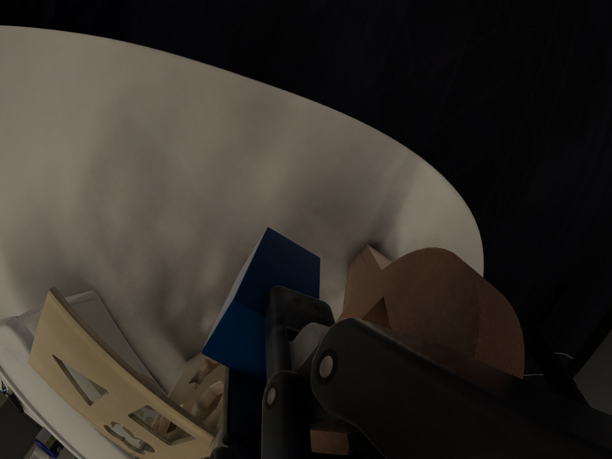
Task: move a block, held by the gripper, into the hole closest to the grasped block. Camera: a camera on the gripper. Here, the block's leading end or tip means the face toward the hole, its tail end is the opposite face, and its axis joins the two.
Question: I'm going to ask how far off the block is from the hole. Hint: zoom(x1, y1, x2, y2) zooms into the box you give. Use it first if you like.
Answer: zoom(200, 199, 460, 459)
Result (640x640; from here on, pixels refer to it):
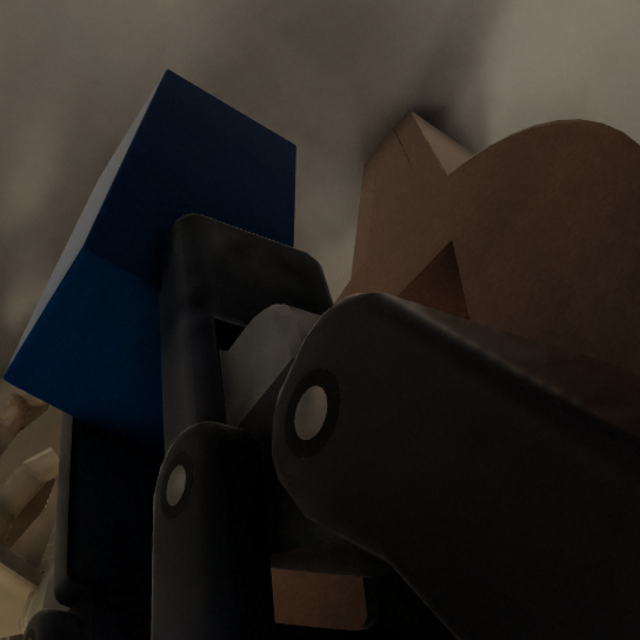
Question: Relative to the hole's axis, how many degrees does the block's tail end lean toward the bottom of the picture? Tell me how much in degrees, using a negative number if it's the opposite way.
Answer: 3
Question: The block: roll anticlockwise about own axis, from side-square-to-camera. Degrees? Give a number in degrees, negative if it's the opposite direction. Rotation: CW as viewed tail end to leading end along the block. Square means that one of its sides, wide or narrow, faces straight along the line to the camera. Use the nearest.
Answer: -35
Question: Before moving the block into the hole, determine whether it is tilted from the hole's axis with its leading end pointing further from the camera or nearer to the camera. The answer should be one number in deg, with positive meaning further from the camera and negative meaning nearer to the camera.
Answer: 1
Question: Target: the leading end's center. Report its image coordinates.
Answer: (247,288)
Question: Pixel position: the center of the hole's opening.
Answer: (411,392)
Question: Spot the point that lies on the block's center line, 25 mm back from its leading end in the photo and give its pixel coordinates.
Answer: (115,216)
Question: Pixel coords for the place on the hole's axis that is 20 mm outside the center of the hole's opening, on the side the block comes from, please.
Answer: (323,344)
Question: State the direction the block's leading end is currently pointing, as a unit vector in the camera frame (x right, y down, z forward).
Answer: [0.84, 0.51, 0.15]
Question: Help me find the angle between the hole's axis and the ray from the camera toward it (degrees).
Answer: 60°
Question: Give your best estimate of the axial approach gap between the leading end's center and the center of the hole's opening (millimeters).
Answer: 37 mm
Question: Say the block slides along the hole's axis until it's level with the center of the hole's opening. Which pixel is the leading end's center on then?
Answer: (417,383)
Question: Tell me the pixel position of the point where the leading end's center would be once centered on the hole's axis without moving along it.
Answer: (241,297)
